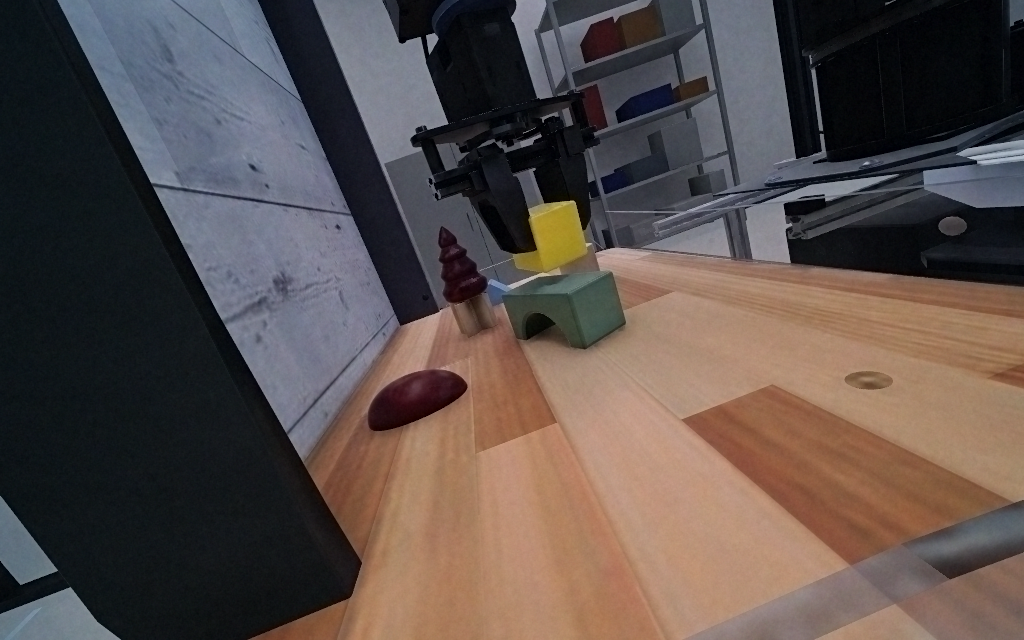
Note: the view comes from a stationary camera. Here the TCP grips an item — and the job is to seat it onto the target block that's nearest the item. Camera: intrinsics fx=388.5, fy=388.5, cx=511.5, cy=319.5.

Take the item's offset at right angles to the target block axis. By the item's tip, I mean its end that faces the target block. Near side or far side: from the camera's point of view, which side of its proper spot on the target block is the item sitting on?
Far side
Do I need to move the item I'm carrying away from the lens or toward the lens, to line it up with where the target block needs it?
I need to move it toward the lens.
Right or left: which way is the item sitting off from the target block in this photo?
right
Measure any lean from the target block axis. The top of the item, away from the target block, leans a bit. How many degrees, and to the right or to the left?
3° to the right
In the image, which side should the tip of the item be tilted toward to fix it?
Right
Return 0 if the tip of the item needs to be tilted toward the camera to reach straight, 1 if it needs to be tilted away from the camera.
0
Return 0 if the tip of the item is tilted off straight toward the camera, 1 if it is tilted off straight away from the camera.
1
